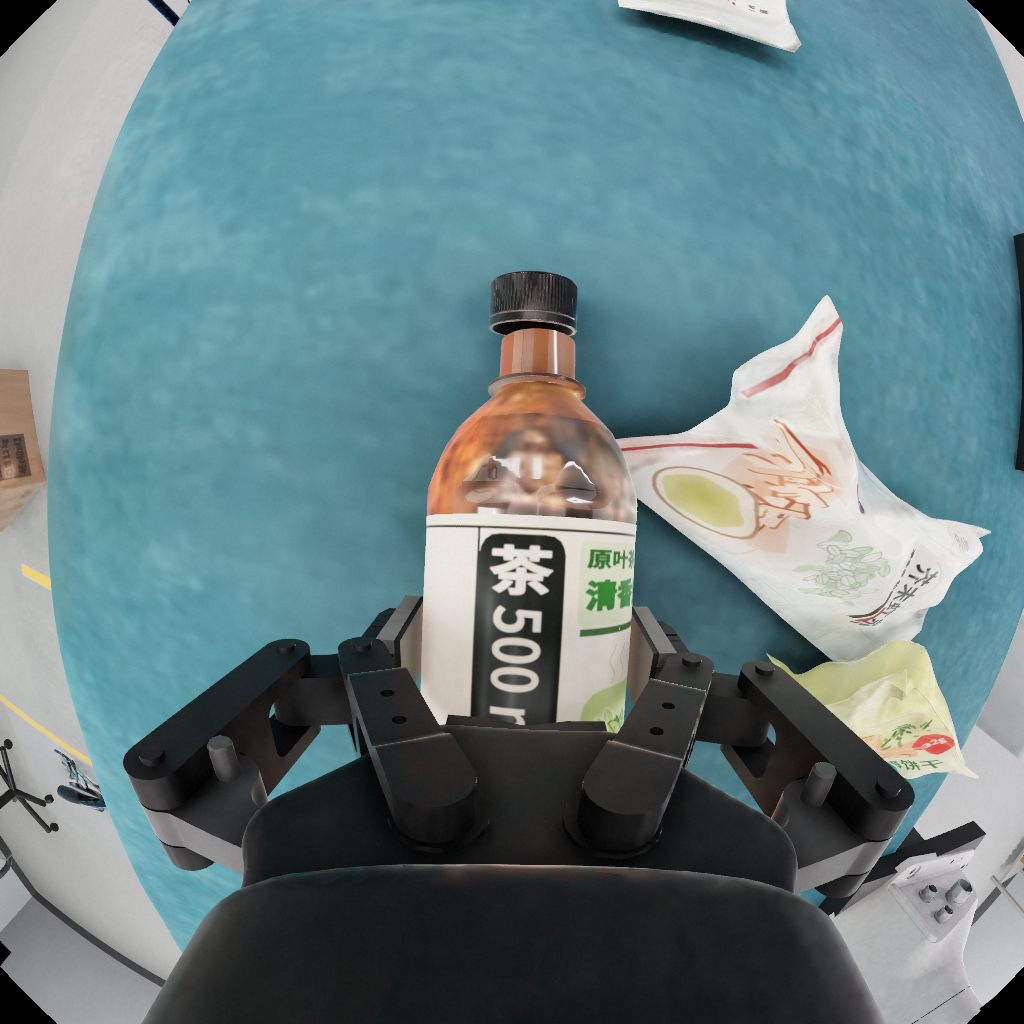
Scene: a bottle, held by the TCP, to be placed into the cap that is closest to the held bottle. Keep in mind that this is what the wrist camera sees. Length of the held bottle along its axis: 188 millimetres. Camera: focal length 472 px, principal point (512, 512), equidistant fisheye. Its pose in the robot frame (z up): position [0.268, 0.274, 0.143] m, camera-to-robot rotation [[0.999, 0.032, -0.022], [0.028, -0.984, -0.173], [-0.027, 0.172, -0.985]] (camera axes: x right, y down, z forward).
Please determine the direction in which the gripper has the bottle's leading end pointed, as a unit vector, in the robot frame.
[0.01, 0.97, -0.25]

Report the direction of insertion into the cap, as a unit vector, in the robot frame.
[0.01, 1.00, 0.00]

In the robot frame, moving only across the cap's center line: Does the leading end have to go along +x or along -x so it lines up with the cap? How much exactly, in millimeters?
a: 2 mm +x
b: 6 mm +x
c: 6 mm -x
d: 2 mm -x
d

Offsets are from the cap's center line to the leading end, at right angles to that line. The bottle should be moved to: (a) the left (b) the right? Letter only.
a

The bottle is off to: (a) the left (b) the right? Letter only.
b

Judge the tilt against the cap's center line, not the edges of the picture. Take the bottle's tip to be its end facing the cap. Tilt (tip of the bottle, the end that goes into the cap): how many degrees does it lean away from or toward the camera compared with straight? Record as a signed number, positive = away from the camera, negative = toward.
14°

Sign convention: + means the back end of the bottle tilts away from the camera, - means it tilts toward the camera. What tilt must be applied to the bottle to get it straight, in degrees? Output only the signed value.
+14

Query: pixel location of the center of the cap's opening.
(532, 330)

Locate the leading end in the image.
(538, 344)

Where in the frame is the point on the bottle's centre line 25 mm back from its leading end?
(536, 414)

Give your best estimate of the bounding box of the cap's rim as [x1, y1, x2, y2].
[492, 320, 572, 338]

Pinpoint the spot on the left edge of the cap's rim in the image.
(492, 329)

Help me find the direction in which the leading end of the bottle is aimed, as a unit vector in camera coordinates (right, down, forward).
[0.05, -1.00, 0.07]

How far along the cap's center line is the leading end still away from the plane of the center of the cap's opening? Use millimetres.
5 mm

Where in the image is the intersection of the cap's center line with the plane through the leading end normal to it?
(532, 344)

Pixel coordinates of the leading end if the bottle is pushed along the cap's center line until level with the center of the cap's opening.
(538, 330)
